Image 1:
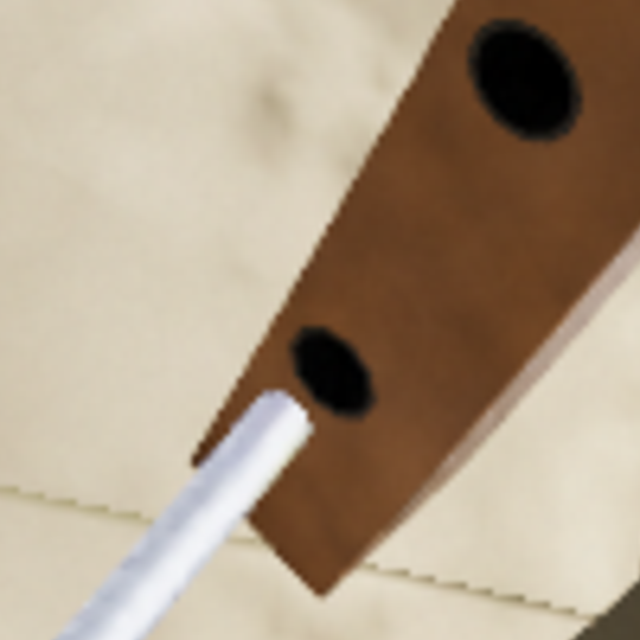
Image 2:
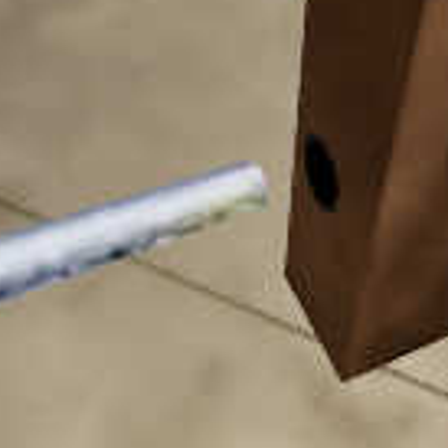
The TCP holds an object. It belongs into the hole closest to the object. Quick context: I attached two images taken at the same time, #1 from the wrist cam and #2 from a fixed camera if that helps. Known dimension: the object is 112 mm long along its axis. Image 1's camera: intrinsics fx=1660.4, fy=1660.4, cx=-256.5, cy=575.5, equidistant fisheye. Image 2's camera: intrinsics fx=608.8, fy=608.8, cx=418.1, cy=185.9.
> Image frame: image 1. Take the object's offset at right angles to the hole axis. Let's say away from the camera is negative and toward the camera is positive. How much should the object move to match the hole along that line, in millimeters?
-1.5 mm
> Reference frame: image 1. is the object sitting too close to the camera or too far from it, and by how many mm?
too close to the camera, 1.5 mm
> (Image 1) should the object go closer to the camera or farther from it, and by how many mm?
farther from the camera, 1.5 mm
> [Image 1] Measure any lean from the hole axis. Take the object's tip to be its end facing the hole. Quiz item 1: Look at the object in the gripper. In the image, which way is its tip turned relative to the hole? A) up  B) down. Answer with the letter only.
A
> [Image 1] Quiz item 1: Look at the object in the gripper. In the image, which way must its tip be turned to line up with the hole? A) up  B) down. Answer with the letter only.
B
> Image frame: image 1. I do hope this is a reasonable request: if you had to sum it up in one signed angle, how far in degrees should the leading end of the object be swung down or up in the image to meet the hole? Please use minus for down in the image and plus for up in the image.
-8.6°
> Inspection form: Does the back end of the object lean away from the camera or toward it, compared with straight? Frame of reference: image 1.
The back end leans 4.6° toward the camera.
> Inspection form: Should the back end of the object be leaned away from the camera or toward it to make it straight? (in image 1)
The back end should be leaned 4.6° away from the camera.
